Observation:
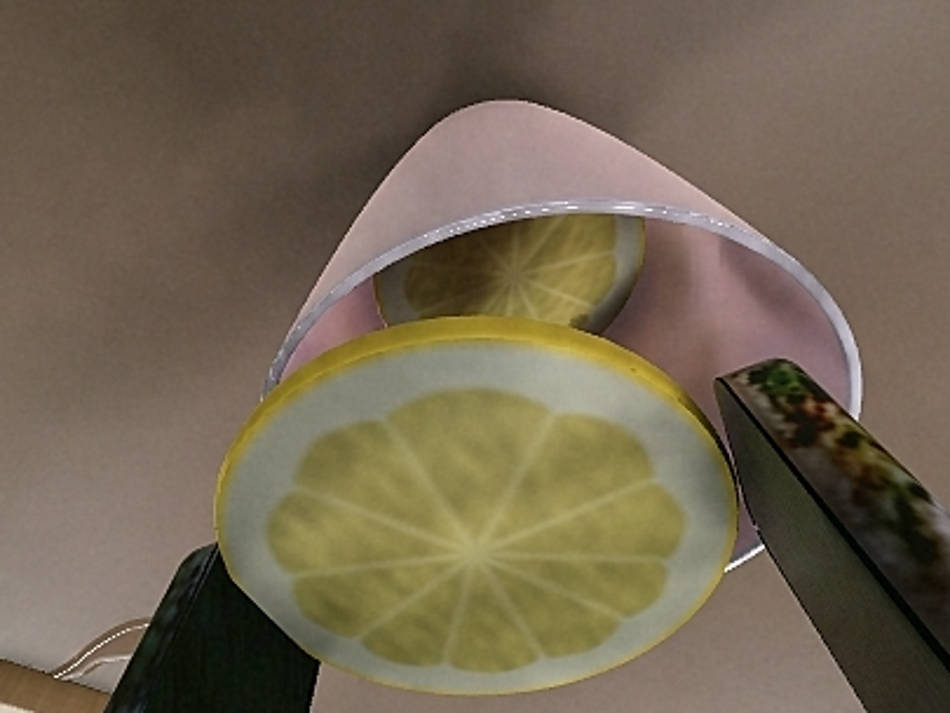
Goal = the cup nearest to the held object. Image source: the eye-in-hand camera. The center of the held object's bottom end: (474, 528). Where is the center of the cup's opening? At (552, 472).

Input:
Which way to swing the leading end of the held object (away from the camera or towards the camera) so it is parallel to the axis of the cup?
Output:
towards
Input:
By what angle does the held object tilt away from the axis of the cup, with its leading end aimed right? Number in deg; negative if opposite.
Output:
0
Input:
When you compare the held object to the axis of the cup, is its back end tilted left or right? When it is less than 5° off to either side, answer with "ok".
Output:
ok
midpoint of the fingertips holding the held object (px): (467, 492)
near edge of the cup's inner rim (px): (538, 215)
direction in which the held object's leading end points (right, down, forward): [0.00, -0.47, 0.88]
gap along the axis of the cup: 7.7 mm
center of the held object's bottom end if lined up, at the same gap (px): (562, 525)
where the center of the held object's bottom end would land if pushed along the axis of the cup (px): (472, 475)
